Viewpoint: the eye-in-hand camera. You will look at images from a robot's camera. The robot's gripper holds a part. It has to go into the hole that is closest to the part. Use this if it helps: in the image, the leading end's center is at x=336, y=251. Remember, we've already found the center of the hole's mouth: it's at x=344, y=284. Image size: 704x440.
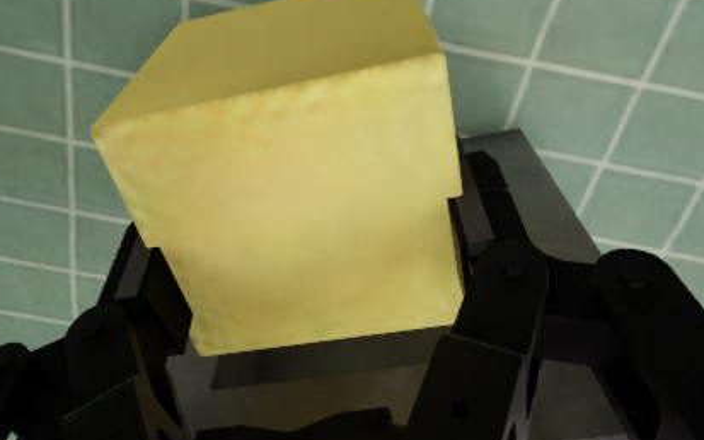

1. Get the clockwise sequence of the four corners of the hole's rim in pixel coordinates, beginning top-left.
x=251, y=236, x=444, y=205, x=485, y=356, x=209, y=391

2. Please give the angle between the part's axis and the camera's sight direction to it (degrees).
50 degrees

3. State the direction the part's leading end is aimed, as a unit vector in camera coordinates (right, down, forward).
[0.21, 0.84, 0.49]

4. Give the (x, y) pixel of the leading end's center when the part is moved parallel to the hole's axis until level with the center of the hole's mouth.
x=345, y=285

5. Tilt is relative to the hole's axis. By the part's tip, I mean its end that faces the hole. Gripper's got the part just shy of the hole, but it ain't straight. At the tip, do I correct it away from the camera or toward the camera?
Toward

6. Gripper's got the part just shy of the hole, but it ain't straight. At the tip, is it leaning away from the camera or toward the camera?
Away

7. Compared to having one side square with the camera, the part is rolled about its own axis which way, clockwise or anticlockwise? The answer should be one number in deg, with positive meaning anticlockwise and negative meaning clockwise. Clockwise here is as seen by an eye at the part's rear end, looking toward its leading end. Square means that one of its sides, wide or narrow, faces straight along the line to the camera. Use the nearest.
-11

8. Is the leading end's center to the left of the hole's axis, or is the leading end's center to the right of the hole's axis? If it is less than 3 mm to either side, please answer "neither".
neither
